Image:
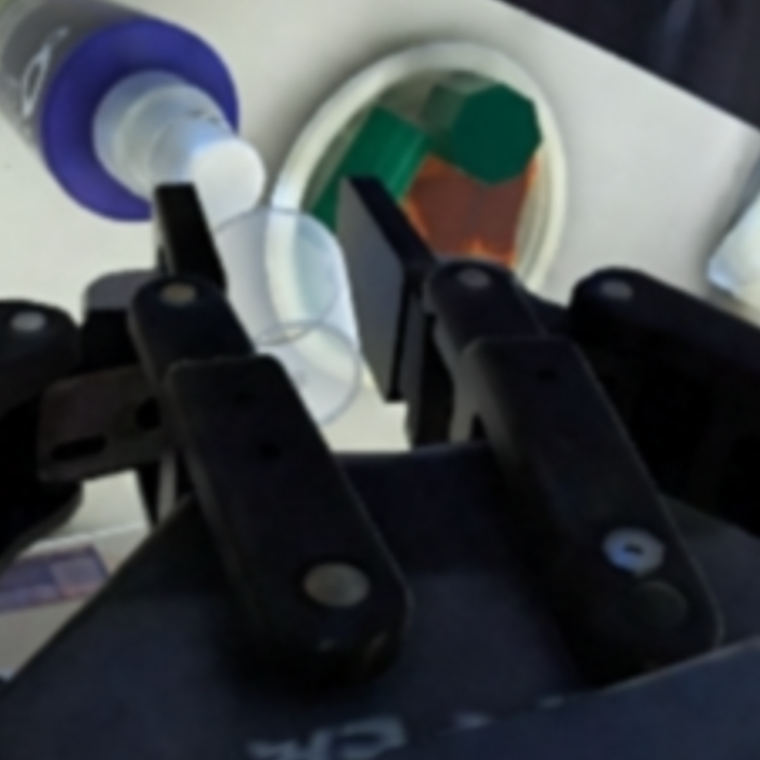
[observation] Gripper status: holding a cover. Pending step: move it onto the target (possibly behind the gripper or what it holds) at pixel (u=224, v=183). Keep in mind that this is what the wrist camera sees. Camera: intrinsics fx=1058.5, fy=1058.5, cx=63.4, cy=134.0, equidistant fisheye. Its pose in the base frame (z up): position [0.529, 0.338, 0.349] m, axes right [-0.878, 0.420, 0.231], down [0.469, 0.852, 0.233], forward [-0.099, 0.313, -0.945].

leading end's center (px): (266, 278)
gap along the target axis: 36.2 mm
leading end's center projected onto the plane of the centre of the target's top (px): (191, 212)
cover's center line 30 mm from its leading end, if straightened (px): (351, 353)
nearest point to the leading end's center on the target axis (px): (305, 243)
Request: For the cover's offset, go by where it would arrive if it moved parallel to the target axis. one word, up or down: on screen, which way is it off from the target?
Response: down
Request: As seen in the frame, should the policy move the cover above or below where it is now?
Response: Above
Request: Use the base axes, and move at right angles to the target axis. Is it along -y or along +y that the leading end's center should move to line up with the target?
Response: -y
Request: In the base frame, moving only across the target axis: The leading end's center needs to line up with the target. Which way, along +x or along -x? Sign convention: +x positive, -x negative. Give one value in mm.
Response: -8.3
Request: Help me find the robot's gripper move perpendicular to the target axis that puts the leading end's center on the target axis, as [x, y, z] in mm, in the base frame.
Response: [-8.3, -2.0, 0.0]
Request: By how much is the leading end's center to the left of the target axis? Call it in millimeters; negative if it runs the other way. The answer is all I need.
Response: 6.7
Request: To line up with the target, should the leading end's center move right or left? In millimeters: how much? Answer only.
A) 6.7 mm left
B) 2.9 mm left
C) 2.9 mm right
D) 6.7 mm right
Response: D
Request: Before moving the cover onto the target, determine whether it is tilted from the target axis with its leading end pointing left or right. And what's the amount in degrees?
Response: right, 15 deg
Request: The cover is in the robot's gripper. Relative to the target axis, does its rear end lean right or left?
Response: left
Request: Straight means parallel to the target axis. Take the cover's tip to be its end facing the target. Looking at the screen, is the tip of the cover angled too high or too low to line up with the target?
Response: Too high
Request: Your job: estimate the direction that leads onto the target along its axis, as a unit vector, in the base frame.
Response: [0.00, 0.00, -1.00]
